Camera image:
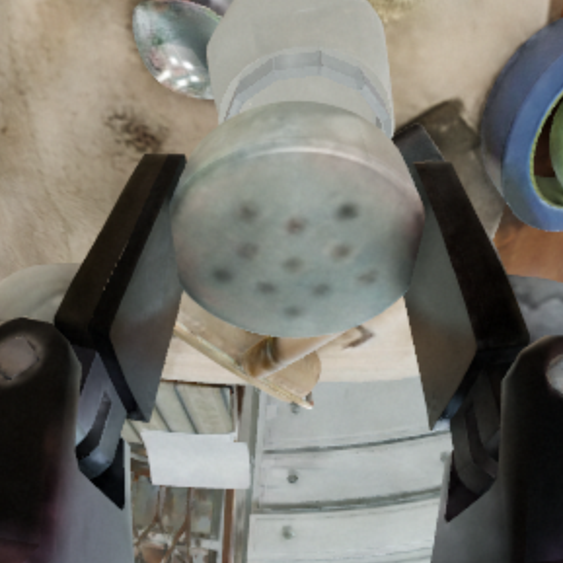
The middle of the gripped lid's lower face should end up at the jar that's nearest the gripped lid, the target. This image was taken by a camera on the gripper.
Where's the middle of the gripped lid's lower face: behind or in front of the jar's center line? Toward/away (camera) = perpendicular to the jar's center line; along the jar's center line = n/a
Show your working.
Leading end at (294, 202), jar at (306, 147)
Gap along the axis ≈ 14.5 mm
Pushed straight on, it lands at (295, 159)
Its miss has a component of 11.3 px away from the viewer
Scale that way ≈ 4.18 px/mm
Offset = 11.3 / 4.18 = 2.7 mm
=> behind
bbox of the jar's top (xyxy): [220, 66, 392, 214]
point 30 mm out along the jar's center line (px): (309, 250)
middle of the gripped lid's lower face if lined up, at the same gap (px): (308, 190)
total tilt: 3 degrees
